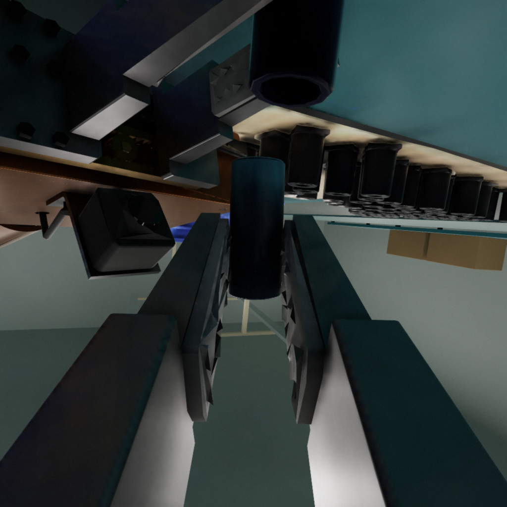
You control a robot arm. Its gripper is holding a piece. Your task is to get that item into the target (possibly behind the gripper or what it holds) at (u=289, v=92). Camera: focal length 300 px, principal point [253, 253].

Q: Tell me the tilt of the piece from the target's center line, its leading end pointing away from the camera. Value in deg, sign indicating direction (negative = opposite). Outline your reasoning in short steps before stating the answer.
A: Leading end at [258, 162]
30 mm back along its center line: [254, 290]
If it were straight, that would be at [245, 289]
The difference has a component of 0.5 px closer to the camera
At about 0.95 px/mm, that's 0.5 / 0.95 = 0.5 mm
Its rear end leans asin(0.5 / 30) = 1° that way, so its leading end points farther from the camera
So: +1
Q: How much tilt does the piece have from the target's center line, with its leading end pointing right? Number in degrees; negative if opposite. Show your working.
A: Leading end at [258, 162]
30 mm back along its center line: [254, 290]
If it were straight, that would be at [245, 289]
The difference has a component of 9.3 px right
At about 4.15 px/mm, that's 9.3 / 4.15 = 2.2 mm
Its rear end leans asin(2.2 / 30) = 4° that way, so its leading end points left
So: -4
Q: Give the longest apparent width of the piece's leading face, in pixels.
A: 55 px
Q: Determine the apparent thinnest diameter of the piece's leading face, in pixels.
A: 12 px
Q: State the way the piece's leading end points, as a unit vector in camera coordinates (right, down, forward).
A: [0.03, -1.00, -0.09]
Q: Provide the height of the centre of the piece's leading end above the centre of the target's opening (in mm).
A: 15.9 mm
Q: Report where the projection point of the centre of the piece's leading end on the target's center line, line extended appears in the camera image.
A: [282, 164]
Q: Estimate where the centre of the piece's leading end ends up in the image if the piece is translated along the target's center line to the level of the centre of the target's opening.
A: [265, 90]
